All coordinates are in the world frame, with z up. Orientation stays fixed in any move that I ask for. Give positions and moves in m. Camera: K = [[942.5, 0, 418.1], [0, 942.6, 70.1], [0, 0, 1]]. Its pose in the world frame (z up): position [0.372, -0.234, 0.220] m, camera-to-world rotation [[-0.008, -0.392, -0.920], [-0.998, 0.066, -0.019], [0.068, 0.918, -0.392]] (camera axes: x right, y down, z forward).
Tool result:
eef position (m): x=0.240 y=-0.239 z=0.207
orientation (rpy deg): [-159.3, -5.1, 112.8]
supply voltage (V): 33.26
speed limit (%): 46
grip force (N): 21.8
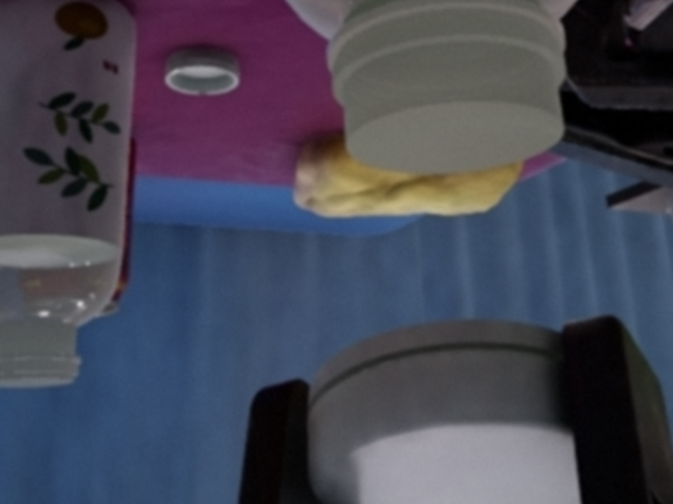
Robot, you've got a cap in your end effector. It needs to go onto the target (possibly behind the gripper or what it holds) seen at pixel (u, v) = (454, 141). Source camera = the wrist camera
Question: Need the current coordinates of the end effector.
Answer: x=0.240 y=-0.239 z=0.207

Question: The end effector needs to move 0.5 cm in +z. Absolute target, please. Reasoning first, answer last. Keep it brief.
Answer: Now at x=0.240 y=-0.239 z=0.207
Move by x=0.000 y=0.000 z=0.005
x: 0.240 + 0.000 = 0.240
y: -0.239 + 0.000 = -0.239
z: 0.207 + 0.005 = 0.212
So: x=0.240 y=-0.239 z=0.212

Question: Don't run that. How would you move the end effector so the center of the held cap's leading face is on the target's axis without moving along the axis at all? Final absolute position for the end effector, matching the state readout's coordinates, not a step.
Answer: x=0.228 y=-0.242 z=0.207
